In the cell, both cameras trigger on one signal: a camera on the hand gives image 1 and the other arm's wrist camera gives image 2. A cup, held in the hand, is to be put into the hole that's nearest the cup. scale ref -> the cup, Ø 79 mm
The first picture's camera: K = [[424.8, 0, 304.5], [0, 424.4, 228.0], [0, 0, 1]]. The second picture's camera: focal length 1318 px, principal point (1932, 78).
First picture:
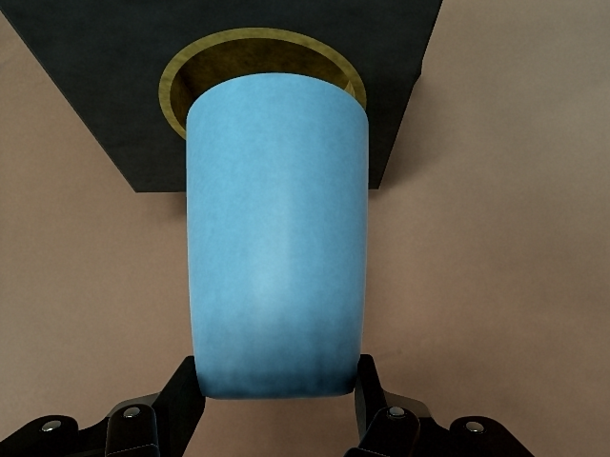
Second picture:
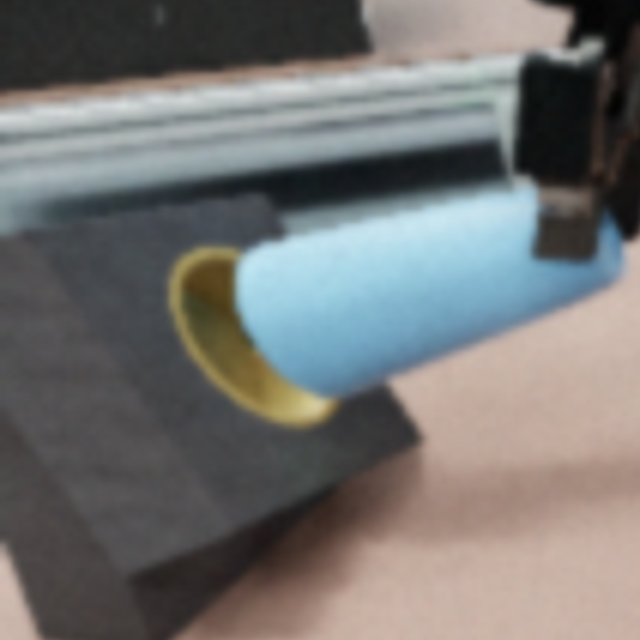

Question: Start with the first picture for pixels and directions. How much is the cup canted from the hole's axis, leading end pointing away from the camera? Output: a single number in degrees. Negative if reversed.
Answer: -4

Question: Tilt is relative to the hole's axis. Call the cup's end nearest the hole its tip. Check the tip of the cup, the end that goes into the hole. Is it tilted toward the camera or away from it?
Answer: Toward the camera

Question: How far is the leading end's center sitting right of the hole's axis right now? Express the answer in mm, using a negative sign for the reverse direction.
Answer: 6.3

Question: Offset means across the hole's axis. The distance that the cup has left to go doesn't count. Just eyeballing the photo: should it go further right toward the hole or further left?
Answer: It should go further left.

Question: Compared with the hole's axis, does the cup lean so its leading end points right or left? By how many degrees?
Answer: 0 degrees
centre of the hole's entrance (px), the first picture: (264, 111)
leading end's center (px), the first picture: (278, 132)
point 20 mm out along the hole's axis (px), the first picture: (264, 148)
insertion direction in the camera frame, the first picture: [-0.02, -0.92, 0.40]
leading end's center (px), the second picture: (303, 322)
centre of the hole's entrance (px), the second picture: (261, 336)
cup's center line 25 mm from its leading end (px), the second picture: (374, 300)
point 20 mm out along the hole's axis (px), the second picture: (319, 316)
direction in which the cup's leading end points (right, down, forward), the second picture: [-0.83, 0.33, -0.44]
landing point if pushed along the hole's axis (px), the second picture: (270, 334)
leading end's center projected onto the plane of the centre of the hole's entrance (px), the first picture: (278, 111)
